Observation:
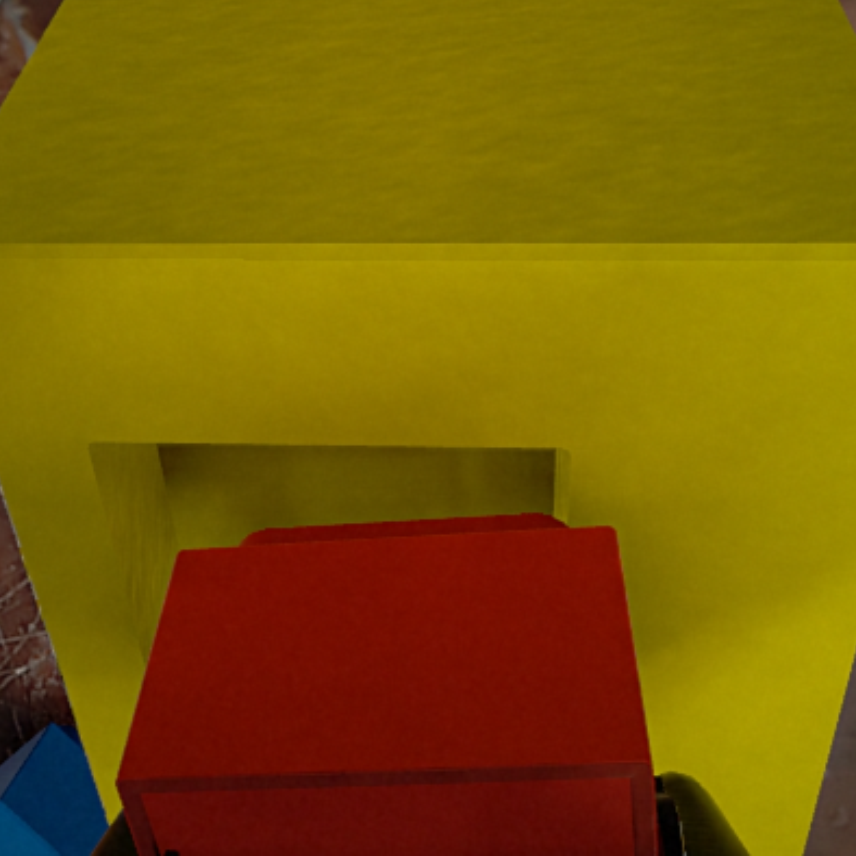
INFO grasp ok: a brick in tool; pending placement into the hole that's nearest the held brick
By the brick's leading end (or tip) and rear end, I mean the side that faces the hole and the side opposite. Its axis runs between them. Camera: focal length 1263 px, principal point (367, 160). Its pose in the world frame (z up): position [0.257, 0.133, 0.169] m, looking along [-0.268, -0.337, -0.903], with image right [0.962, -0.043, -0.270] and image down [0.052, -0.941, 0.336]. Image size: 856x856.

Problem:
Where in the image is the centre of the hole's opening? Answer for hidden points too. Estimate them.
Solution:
(347, 657)
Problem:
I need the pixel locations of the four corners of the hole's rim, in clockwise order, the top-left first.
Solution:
(86, 441), (571, 448), (553, 827), (182, 812)
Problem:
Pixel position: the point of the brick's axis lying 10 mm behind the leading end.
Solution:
(427, 819)
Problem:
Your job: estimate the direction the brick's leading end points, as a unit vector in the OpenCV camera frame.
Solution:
[0.06, -0.46, 0.89]
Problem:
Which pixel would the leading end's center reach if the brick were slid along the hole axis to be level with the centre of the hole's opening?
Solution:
(431, 662)
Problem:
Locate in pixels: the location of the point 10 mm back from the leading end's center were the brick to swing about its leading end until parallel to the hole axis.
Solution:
(426, 828)
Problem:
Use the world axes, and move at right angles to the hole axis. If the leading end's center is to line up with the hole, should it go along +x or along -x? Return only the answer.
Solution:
-x
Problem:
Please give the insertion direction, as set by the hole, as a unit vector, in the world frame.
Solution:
[-0.18, 0.25, -0.95]
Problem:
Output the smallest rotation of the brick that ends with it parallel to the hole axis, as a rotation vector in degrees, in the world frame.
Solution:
[7, -1, -2]
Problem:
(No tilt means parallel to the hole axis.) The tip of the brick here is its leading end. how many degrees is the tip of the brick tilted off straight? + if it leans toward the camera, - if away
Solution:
-7°
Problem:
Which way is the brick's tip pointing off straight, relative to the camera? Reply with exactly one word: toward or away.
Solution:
away
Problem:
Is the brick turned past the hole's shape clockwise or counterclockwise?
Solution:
counterclockwise
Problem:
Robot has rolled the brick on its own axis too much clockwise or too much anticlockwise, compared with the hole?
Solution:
anticlockwise
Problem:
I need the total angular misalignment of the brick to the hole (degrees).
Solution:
7°
